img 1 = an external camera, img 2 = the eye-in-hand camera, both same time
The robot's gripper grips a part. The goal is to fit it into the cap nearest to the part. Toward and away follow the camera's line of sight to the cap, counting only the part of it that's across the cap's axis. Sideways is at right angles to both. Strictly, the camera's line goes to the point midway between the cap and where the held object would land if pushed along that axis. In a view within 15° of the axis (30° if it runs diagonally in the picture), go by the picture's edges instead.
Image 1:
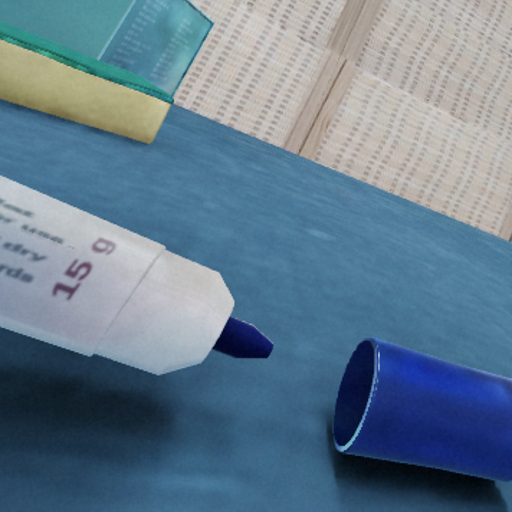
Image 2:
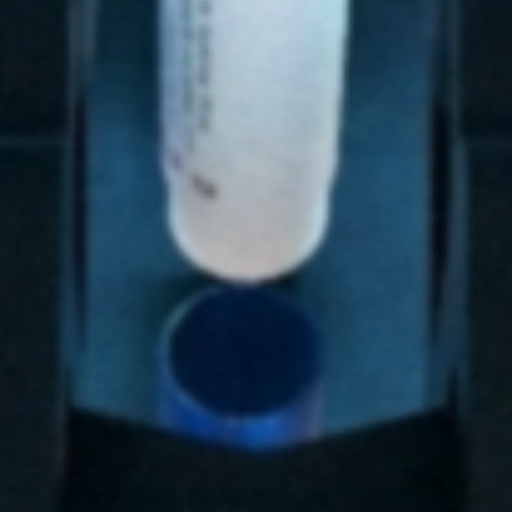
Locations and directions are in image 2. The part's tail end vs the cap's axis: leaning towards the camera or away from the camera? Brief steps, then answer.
If it were straight, the part would be seen about 35° from end-on
It's seen about 29° from end-on
Its tail end leans 35 - 29 = 6° towards the camera, so its leading end points away from the camera
Answer: towards
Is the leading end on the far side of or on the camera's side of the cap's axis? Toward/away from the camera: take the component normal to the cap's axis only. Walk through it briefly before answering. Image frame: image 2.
Image 2: leading end at (246, 279), cap at (242, 350)
Image 1: leading end at (269, 351), cap at (353, 389)
Let g be the gap along the axis, d the offset away from image 2's camera, and s the offset to the right in image 2
s ≈ 0.1 mm
In image 2 it looks 6.1 mm out along the axis: 0.55 g + 0.84 d = 6.1
In image 1 it looks 13.4 mm out along the axis: 0.94 g + 0.17 d + 0.31 s = 13.4
Solving: g = 14.6 mm, d = -2.3 mm
Answer: camera's side
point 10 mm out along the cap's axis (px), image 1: (292, 374)
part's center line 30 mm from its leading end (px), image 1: (52, 267)
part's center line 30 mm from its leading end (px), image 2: (251, 95)
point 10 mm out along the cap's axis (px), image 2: (244, 287)
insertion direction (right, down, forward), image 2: [-0.09, 0.69, 0.72]
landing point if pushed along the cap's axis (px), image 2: (243, 372)
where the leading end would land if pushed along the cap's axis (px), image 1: (360, 374)
